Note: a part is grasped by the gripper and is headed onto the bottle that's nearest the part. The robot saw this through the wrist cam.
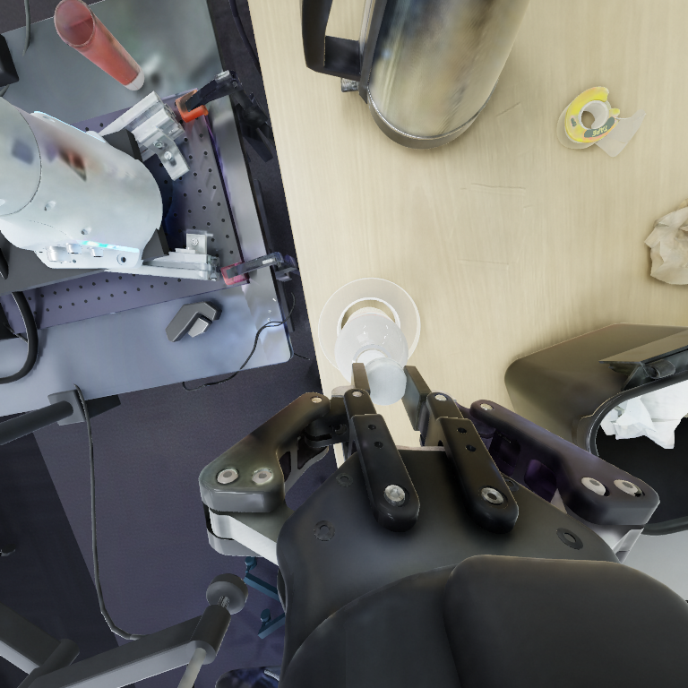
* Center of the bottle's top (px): [372, 368]
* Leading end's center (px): [382, 378]
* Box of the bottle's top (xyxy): [356, 352, 389, 384]
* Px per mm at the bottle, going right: 1.5
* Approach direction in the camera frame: [0.08, -0.19, 0.98]
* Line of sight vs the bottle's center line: 16°
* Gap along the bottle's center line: 13 mm
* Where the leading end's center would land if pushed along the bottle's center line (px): [381, 372]
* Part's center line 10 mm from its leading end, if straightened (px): [383, 383]

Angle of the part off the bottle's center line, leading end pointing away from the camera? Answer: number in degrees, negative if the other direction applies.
-5

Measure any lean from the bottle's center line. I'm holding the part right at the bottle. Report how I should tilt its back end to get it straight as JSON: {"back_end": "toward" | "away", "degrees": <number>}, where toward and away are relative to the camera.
{"back_end": "toward", "degrees": 5}

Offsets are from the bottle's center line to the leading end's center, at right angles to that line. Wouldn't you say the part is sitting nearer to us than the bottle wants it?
No

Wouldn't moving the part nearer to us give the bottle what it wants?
Yes

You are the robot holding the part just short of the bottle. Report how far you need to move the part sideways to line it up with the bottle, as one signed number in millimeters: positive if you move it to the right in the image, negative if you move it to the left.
-5 mm
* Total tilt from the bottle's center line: 7°
